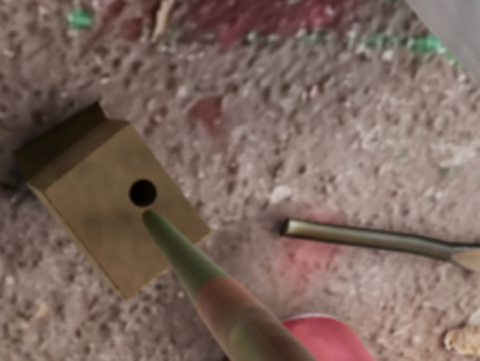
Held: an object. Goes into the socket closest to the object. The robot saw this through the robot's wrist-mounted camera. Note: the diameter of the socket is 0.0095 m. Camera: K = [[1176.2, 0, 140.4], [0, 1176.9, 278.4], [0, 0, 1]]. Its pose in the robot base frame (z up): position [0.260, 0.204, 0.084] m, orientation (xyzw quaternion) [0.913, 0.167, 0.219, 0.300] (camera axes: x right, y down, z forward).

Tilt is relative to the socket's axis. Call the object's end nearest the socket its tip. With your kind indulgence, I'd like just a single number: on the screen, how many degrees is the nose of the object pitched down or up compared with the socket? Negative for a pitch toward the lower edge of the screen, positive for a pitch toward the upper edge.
+5°

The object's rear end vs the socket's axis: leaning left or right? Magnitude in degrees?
Left, 4 degrees

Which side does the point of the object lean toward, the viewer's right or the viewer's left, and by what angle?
The viewer's right, 4°

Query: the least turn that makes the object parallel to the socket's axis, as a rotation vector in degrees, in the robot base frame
[-5, 2, -3]

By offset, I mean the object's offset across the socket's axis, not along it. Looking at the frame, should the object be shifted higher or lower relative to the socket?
Higher

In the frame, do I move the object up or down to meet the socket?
up

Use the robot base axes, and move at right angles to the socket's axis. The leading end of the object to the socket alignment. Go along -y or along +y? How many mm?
+y, 5.5 mm

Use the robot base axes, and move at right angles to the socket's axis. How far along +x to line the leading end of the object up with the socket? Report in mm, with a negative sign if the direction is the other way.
-1.7

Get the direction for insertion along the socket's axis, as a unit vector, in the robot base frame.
[0.26, -0.44, -0.86]

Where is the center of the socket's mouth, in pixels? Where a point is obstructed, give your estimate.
(142, 193)

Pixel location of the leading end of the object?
(147, 214)

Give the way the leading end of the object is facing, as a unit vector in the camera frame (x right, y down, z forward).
[-0.15, -0.24, 0.96]

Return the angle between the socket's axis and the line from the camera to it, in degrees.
14 degrees

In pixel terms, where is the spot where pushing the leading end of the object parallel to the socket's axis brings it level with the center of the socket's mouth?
(143, 212)

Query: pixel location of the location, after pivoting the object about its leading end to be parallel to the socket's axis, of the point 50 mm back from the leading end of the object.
(186, 232)
